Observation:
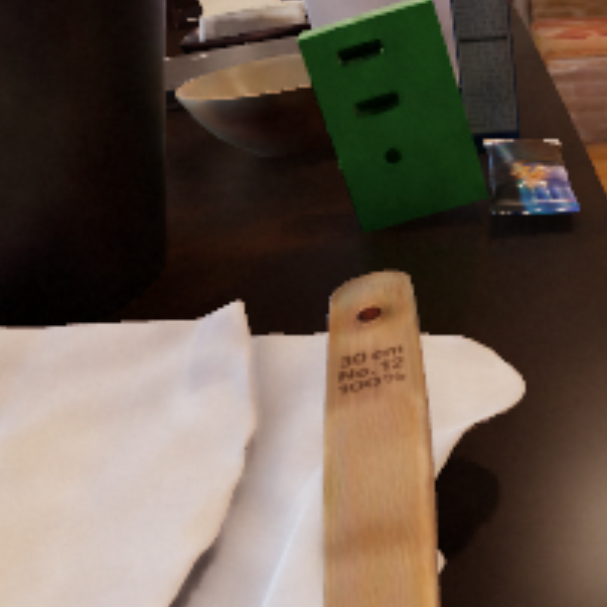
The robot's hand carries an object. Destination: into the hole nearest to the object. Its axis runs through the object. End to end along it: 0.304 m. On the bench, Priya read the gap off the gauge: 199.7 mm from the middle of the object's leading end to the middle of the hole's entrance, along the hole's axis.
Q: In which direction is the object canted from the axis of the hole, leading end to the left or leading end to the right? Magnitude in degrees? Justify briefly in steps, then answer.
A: Leading end at x=371, y=284
50 mm back along its center line: x=375, y=401
If it were straight, that would be at x=371, y=388
The difference has a component of 4.4 px to the right
At about 4.69 px/mm, that's 4.4 / 4.69 = 0.9 mm
Its back end leans asin(0.9 / 50) = 1° that way, so its leading end points to the left
Final answer: 1° left
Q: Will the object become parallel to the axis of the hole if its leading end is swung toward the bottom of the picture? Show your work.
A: Leading end at x=371, y=284
50 mm back along its center line: x=375, y=401
If it were straight, that would be at x=371, y=388
The difference has a component of 12.8 px toward the bottom of the picture
At about 3.85 px/mm, that's 12.8 / 3.85 = 3.3 mm
Its back end leans asin(3.3 / 50) = 4° that way, so its leading end points toward the top of the picture
Final answer: yes
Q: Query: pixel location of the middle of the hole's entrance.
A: x=376, y=105
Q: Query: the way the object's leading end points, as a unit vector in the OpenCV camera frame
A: [-0.03, -0.48, 0.88]
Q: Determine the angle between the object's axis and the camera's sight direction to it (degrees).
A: 30
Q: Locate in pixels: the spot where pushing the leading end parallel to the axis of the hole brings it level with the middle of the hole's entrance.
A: x=371, y=111
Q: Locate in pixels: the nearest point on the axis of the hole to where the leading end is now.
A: x=381, y=273
